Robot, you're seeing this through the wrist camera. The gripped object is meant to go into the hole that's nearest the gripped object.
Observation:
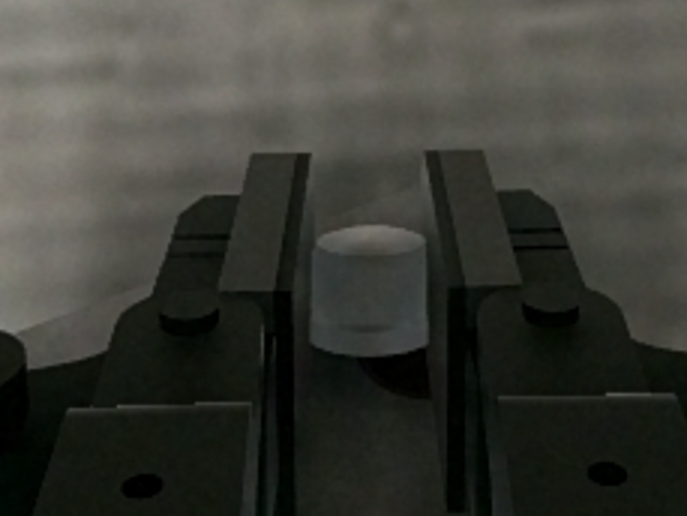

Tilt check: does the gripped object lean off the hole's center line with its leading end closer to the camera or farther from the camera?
Closer
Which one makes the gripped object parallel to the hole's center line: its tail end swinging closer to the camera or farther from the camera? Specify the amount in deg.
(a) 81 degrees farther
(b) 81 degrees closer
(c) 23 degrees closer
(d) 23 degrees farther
c
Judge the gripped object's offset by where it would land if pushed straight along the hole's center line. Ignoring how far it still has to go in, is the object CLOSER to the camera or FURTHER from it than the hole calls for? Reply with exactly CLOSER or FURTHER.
CLOSER
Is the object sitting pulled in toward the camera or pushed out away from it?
Pulled in toward the camera, 2.3 mm.
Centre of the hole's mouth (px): (430, 344)
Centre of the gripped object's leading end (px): (370, 334)
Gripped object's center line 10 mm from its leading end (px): (370, 245)
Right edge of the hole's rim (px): (496, 343)
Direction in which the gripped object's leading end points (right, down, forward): [0.00, 1.00, 0.04]
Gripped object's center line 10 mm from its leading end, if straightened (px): (369, 263)
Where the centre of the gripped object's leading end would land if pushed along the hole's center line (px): (371, 360)
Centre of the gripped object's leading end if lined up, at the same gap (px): (430, 319)
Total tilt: 23 degrees
